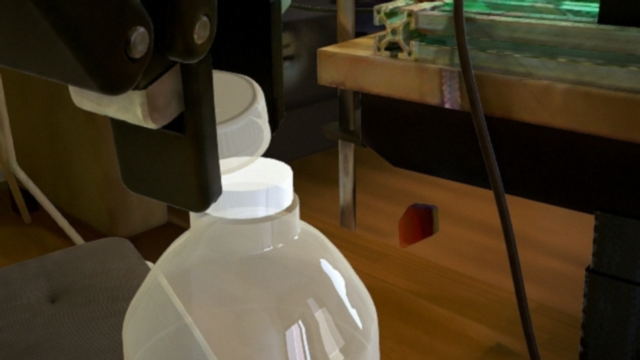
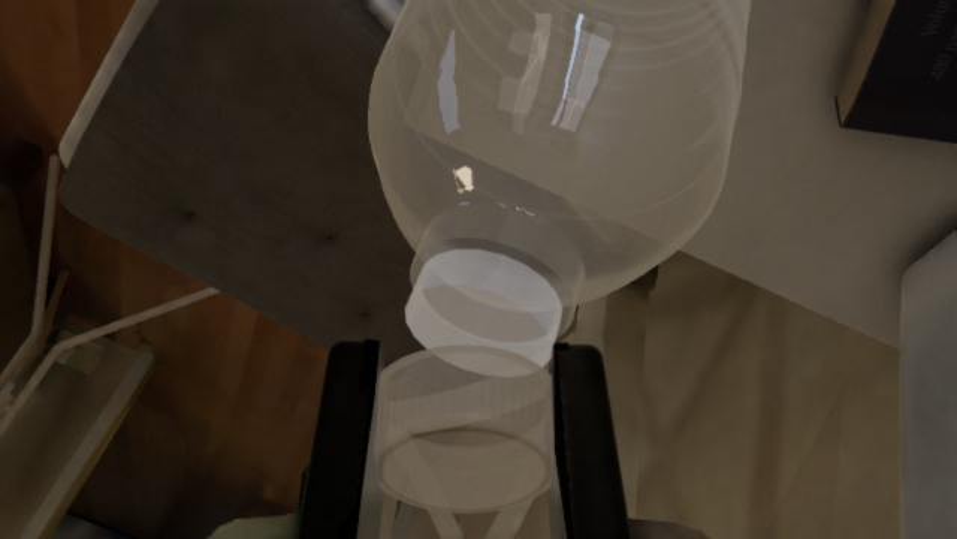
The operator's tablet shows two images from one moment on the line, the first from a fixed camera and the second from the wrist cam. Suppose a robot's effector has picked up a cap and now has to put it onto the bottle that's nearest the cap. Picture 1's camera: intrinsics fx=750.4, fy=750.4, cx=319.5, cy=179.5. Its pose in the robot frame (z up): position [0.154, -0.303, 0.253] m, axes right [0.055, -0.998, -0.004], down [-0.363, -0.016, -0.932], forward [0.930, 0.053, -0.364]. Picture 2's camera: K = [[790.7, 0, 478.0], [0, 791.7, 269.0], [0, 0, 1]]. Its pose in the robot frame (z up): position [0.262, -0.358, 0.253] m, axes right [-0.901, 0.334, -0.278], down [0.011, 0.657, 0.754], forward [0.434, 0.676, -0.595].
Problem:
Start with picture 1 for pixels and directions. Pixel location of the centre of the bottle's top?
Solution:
(243, 172)
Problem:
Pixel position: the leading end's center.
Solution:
(209, 141)
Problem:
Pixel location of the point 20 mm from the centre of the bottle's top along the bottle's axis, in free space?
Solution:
(240, 85)
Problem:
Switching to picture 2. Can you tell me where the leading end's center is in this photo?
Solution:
(465, 401)
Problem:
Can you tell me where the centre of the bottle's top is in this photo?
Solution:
(477, 334)
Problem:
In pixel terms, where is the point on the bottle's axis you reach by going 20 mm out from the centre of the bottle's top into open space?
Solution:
(433, 461)
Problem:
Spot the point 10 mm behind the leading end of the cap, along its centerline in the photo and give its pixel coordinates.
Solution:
(464, 463)
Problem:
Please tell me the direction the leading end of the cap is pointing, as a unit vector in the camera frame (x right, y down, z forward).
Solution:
[0.00, -0.74, 0.67]
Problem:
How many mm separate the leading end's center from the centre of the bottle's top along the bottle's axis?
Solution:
6.2 mm
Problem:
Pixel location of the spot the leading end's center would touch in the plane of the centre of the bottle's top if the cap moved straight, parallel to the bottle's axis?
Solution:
(477, 366)
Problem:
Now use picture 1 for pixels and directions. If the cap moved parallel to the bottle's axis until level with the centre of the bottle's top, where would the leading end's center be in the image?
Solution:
(211, 167)
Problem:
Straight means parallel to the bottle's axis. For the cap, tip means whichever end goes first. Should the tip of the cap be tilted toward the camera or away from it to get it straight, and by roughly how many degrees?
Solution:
Toward the camera, 15.9°
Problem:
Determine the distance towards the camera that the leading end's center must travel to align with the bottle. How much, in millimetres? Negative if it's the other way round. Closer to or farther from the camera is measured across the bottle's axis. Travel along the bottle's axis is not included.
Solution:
+4.5
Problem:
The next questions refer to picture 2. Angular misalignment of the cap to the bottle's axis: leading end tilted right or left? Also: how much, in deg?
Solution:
15.2° left
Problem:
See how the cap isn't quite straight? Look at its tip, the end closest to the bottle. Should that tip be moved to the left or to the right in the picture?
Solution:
Right
